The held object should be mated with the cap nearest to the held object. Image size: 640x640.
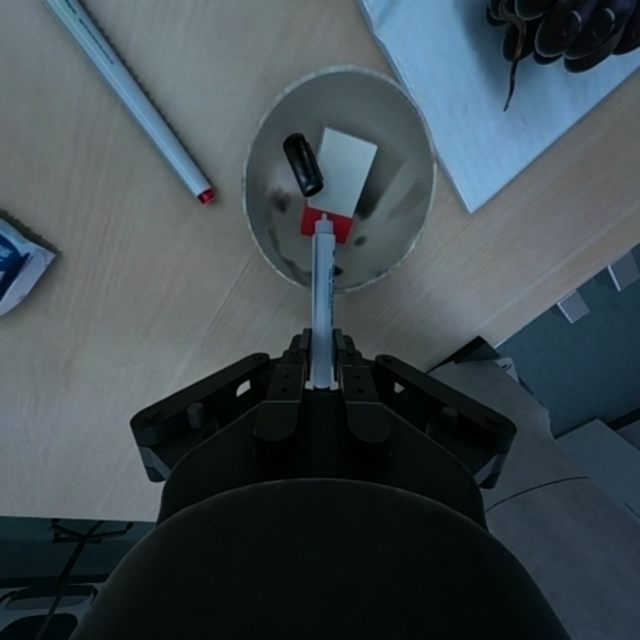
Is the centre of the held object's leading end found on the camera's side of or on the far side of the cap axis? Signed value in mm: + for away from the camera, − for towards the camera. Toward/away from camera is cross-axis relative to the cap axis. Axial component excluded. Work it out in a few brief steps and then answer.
Leading end at (324, 213), cap at (313, 191)
Gap along the axis ≈ 15.9 mm
Pushed straight in, it lands at (313, 188)
Its miss has a component of 2.6 px towards the camera
Scale that way ≈ 0.53 px/mm
Offset = 2.6 / 0.53 = 4.9 mm
Answer: -4.9

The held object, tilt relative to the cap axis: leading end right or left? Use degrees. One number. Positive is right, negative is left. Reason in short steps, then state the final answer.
Leading end at (324, 213)
50 mm back along its center line: (323, 291)
If it were straight, that would be at (354, 284)
The difference has a component of 30.8 px left
At about 1.45 px/mm, that's 30.8 / 1.45 = 21.2 mm
Its back end leans asin(21.2 / 50) = 25° that way, so its leading end points right
Answer: 25

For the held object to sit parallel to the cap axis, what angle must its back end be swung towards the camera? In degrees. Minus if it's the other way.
-3

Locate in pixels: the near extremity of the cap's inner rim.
(312, 188)

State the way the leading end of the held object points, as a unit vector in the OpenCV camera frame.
[0.01, -0.98, -0.22]
